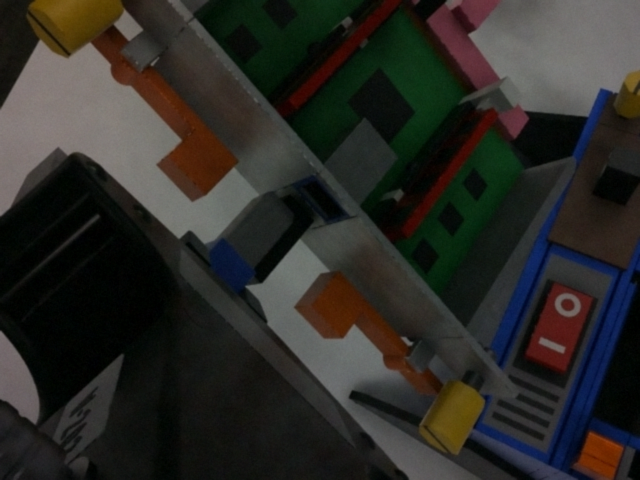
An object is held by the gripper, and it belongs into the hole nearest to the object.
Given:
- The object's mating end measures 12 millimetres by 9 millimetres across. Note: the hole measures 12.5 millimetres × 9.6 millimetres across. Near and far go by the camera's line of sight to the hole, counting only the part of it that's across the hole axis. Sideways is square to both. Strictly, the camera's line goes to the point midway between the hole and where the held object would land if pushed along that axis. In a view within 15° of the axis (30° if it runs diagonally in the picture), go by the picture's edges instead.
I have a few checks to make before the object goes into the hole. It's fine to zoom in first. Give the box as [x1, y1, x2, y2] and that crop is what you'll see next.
[130, 140, 370, 380]
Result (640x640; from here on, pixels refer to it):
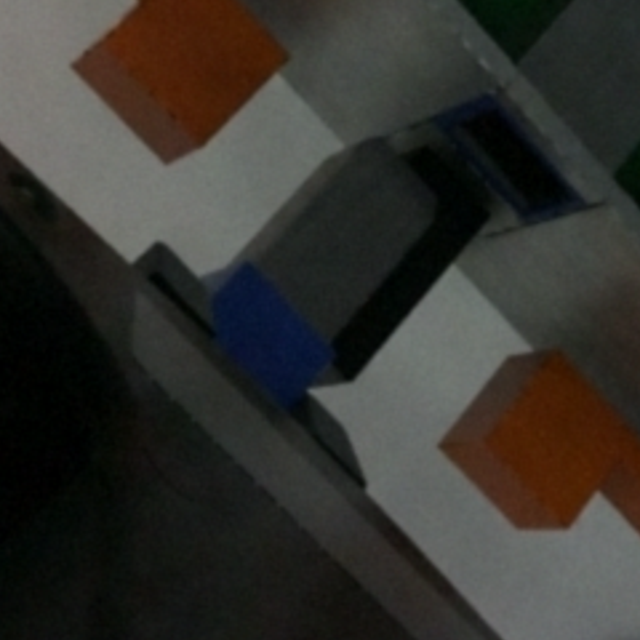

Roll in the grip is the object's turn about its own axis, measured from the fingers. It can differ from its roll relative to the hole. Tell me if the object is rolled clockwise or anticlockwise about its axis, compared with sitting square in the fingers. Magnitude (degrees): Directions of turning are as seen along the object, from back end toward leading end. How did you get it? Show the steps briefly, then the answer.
Across its leading end, its midline runs from (362, 135) to (426, 207)
Square in the fingers, that would run from (362, 136) to (426, 207)
So it's rolled about 1° clockwise
Answer: Clockwise, 1 deg

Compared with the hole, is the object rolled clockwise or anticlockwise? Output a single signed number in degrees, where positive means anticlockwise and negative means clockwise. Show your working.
Across its leading end, its midline runs from (362, 135) to (426, 207)
Matched to the hole, that would run from (362, 136) to (426, 207)
So it's rolled about 1° clockwise
Answer: -1

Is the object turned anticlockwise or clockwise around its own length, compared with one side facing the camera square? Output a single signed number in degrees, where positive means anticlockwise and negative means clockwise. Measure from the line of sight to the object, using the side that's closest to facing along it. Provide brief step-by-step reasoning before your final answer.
Across its leading end, its midline runs from (362, 135) to (426, 207)
Square to the camera, that would run from (358, 139) to (431, 204)
So it's rolled about 14° clockwise
Answer: -14

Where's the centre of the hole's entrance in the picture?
(508, 162)

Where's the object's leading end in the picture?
(394, 171)

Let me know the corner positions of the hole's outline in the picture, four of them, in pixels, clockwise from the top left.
(449, 129), (494, 110), (569, 197), (522, 211)

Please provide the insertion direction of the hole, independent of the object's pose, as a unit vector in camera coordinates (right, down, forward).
[0.57, -0.69, 0.45]

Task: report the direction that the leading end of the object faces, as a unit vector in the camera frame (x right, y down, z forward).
[0.55, -0.68, 0.48]

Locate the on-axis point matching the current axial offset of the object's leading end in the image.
(464, 214)

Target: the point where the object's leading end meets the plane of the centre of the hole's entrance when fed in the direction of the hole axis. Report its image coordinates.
(439, 122)
